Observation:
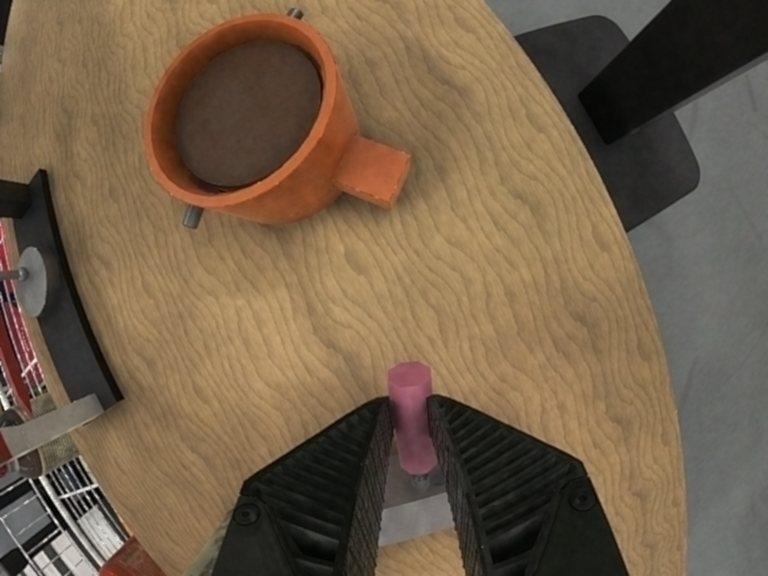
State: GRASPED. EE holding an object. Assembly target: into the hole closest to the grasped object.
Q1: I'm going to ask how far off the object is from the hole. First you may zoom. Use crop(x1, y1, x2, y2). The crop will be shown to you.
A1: crop(360, 450, 460, 550)
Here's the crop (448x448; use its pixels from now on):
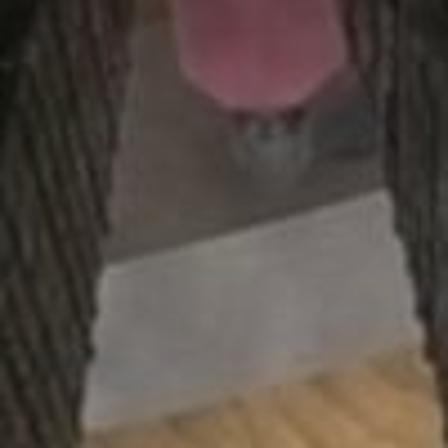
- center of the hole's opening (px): [346, 121]
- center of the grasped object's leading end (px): [276, 178]
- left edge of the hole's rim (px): [298, 125]
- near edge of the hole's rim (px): [349, 161]
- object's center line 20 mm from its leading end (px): [260, 32]
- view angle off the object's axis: 35°
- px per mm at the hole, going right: 11.7
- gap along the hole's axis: 0.0011 m
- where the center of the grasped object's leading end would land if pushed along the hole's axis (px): [276, 183]
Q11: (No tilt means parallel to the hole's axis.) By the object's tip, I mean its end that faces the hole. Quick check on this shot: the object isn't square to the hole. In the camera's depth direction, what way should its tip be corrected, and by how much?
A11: Away from the camera, 5°
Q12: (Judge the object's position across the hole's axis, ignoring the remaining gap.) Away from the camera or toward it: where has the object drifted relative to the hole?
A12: Toward it
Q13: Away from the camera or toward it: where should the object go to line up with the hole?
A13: Away from it
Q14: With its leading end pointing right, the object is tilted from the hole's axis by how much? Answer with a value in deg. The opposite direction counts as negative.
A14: 1
